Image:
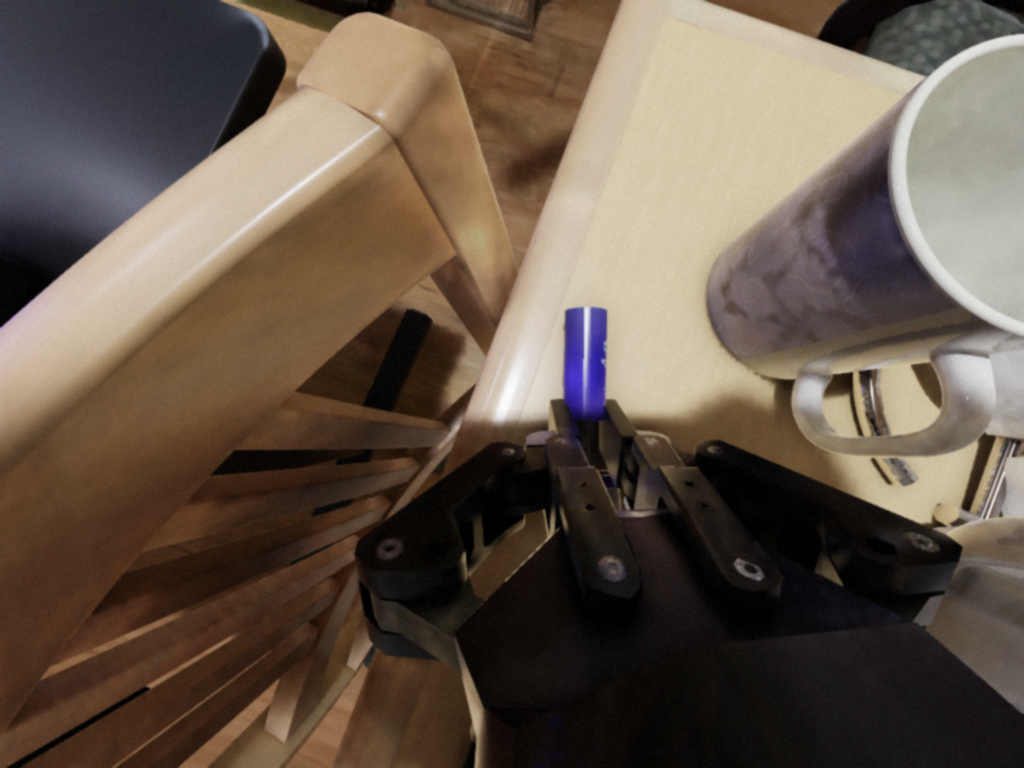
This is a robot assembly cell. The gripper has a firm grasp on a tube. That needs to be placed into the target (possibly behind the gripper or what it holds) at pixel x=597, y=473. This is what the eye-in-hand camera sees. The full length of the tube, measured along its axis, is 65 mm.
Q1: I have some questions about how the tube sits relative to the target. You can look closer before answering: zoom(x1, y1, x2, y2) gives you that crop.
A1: zoom(490, 340, 650, 500)
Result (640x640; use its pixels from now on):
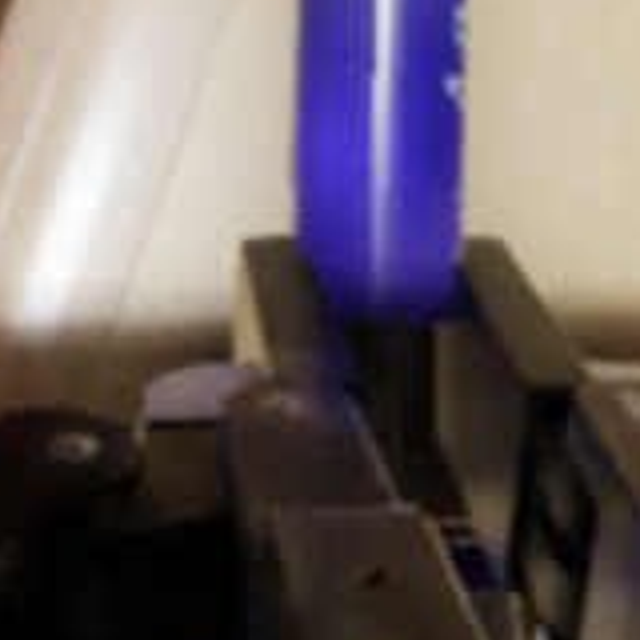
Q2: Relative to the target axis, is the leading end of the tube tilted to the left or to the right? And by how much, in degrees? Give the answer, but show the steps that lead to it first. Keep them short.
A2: Leading end at [372, 485]
50 mm back along its center line: [382, 20]
If it were straight, that would be at [341, 27]
The difference has a component of 41.8 px to the right
At about 9.32 px/mm, that's 41.8 / 9.32 = 4.5 mm
Its back end leans asin(4.5 / 50) = 5° that way, so its leading end points to the left
=> Left, 5 deg
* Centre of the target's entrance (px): [428, 532]
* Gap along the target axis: 5.5 mm
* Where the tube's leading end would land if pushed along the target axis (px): [376, 536]
